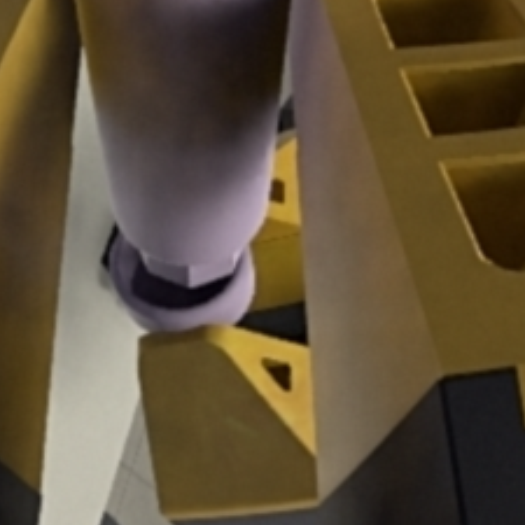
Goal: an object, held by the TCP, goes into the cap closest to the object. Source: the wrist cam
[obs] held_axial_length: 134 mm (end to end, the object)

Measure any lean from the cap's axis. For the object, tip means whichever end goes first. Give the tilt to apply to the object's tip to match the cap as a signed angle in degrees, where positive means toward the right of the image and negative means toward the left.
+5.3°

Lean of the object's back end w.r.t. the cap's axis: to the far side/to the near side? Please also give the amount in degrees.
2.9 degrees to the near side

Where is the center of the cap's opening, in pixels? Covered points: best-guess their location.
(178, 257)

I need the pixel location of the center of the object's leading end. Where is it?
(191, 238)

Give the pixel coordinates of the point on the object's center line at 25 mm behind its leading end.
(188, 163)

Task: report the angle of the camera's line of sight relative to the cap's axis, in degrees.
25.0

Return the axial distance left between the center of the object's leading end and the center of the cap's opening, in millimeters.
1.8

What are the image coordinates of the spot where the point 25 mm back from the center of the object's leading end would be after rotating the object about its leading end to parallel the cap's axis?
(168, 160)

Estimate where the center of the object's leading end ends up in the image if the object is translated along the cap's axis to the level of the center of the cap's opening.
(192, 242)
